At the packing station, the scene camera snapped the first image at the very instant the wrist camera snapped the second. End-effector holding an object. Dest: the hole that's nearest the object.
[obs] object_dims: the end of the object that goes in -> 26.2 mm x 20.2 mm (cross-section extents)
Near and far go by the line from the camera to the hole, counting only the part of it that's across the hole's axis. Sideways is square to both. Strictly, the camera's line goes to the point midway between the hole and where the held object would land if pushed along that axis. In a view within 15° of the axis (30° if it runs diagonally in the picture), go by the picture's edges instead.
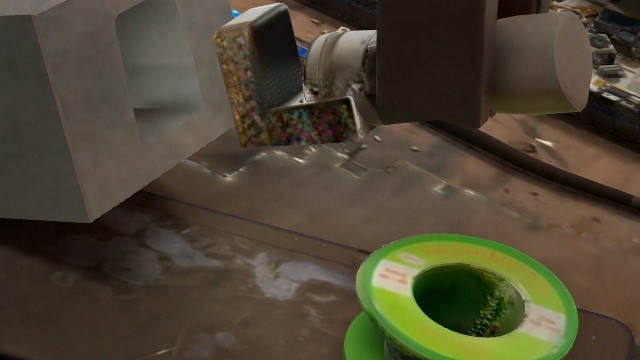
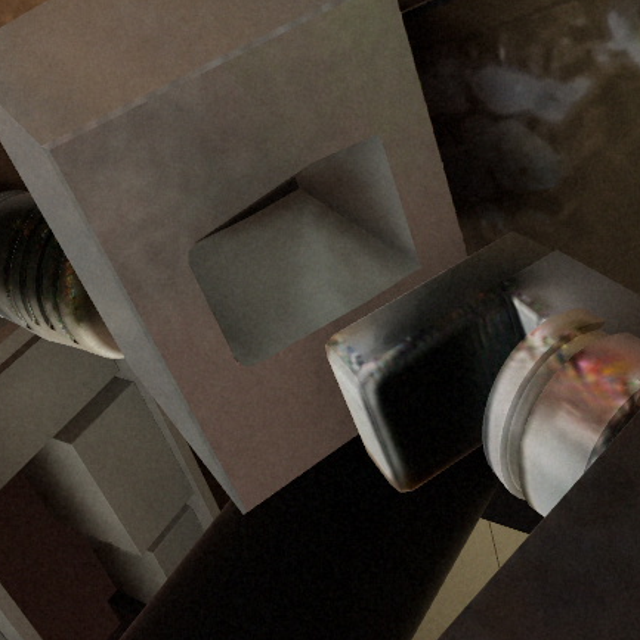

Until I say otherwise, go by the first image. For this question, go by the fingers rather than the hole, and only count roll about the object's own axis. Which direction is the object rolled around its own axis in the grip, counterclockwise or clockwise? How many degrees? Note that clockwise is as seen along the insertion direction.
1 degree clockwise
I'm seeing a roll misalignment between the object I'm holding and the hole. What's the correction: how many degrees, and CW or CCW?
2° CCW
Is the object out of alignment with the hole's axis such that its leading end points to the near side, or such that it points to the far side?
near side
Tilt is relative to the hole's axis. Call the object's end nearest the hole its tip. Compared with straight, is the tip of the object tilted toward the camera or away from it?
The tip is tilted 4° toward the camera.
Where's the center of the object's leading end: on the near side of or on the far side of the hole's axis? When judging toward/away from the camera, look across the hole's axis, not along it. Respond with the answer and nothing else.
near side
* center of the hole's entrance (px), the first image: [159, 65]
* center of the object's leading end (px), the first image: [242, 76]
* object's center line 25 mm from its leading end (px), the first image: [343, 66]
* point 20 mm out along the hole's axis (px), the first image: [230, 64]
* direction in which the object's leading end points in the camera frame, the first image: [-0.85, 0.05, 0.52]
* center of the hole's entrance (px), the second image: [310, 254]
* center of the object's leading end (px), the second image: [434, 343]
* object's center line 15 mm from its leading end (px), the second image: [511, 400]
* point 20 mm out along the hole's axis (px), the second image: [394, 316]
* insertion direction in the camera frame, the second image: [-0.56, -0.35, 0.75]
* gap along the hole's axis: 24.6 mm
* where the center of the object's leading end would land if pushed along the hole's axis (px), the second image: [327, 264]
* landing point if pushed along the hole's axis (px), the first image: [153, 77]
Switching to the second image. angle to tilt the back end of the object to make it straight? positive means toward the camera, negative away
-6°
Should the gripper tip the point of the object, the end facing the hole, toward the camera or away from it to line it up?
Toward the camera
